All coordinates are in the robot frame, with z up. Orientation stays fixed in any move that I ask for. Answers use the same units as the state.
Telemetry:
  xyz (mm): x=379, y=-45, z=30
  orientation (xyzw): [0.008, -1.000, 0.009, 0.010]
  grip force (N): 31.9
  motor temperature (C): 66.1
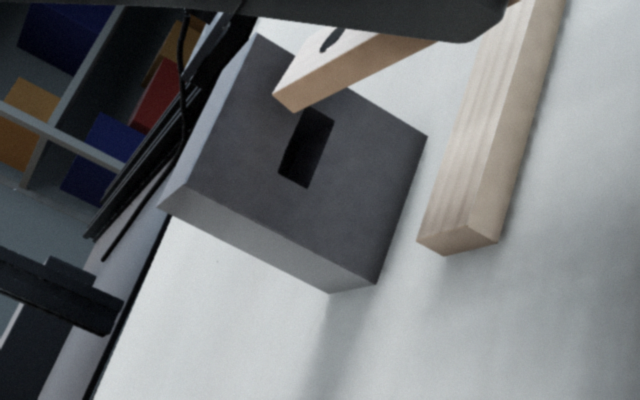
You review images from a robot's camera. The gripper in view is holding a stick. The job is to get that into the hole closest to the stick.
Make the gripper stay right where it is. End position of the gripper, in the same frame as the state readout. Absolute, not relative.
x=379, y=-45, z=30
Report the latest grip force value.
31.9 N
